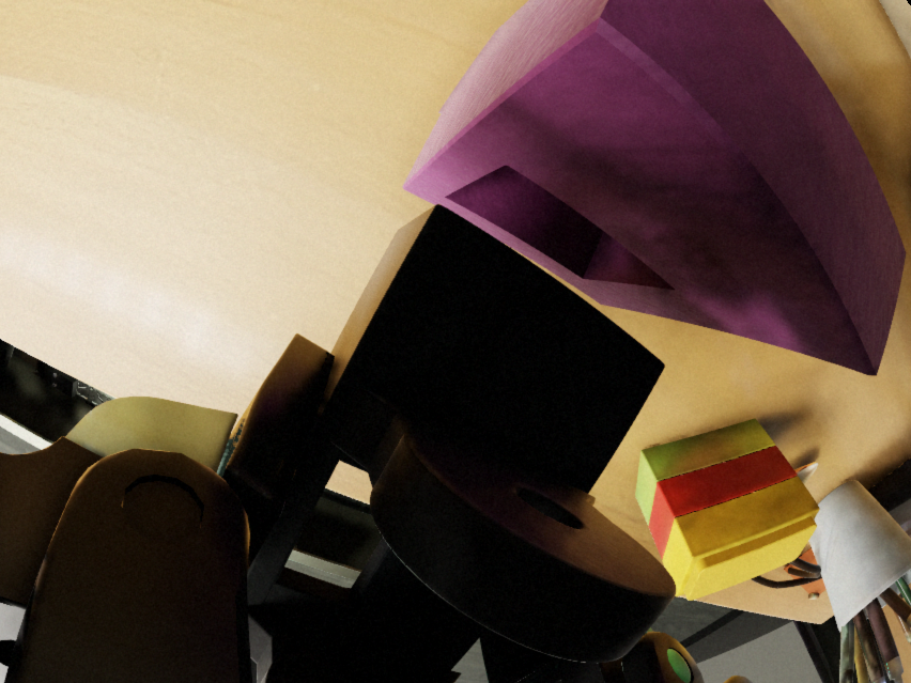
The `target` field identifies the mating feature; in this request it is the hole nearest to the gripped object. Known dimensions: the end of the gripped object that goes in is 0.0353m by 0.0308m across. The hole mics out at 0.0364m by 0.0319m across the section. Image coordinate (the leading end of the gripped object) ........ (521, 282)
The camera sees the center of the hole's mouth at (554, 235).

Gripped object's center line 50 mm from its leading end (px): (359, 562)
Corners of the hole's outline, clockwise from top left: (444, 197), (506, 164), (677, 290), (581, 278)
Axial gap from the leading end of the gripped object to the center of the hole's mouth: 13.7 mm
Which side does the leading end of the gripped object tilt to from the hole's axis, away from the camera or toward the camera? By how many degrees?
Away, 1°
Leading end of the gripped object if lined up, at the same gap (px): (523, 300)
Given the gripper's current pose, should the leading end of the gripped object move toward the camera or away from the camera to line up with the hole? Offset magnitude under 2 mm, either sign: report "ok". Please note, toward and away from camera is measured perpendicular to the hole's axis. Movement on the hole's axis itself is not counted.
Away
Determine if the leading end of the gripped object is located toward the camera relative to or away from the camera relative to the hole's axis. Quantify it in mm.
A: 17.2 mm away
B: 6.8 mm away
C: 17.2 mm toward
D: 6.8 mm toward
C
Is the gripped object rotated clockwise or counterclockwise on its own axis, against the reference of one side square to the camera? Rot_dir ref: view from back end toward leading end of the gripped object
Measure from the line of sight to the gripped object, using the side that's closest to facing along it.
Clockwise
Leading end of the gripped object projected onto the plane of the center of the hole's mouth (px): (559, 201)
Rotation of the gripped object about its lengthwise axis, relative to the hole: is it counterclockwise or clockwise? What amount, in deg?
Counterclockwise, 2°
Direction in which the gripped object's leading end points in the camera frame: [0.48, -0.86, -0.19]
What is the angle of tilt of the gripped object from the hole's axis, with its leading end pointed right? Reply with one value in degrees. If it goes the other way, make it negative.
3
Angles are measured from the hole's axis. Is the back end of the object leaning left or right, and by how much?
Left, 3°
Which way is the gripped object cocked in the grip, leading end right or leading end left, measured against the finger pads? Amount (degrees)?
Left, 1°
